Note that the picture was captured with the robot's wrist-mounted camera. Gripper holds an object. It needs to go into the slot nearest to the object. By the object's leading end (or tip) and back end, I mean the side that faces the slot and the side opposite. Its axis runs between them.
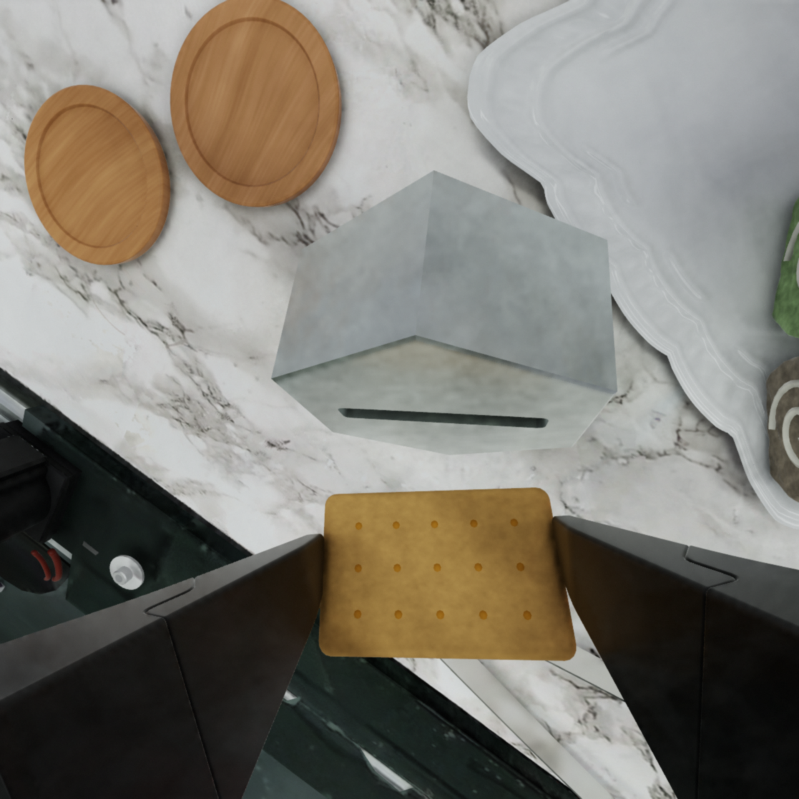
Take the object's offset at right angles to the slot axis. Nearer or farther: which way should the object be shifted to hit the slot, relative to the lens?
Farther
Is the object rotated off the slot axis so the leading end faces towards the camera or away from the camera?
Away
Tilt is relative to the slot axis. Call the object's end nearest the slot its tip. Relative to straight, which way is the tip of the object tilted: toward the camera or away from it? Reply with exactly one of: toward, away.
away
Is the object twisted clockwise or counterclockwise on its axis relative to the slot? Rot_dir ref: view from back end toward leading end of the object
Clockwise
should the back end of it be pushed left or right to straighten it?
left
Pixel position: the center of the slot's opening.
x=438, y=417
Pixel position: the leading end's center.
x=433, y=492
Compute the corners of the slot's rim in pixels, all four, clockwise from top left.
x=335, y=407, x=549, y=418, x=544, y=428, x=345, y=417
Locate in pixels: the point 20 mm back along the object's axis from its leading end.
x=436, y=574
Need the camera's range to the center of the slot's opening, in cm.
12.2 cm
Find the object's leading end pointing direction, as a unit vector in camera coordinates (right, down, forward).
[0.00, -0.91, 0.42]
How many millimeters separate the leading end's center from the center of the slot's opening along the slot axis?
21.5 mm
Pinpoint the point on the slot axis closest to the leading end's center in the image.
x=432, y=493
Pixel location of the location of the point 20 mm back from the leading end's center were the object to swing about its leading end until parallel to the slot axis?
x=426, y=573
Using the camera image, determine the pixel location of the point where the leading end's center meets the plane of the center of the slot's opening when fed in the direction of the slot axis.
x=440, y=415
